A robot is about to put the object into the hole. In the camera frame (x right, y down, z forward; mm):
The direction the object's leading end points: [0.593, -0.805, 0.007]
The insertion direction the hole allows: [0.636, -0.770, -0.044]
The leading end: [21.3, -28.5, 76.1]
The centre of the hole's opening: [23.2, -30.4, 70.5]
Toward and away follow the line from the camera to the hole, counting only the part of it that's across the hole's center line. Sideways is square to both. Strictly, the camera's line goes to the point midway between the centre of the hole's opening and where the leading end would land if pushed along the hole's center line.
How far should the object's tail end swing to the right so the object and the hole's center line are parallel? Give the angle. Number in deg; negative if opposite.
-3
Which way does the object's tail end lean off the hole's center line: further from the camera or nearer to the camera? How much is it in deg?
3 degrees nearer
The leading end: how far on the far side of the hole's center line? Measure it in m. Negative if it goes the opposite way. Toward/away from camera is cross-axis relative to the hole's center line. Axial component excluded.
+0.0055
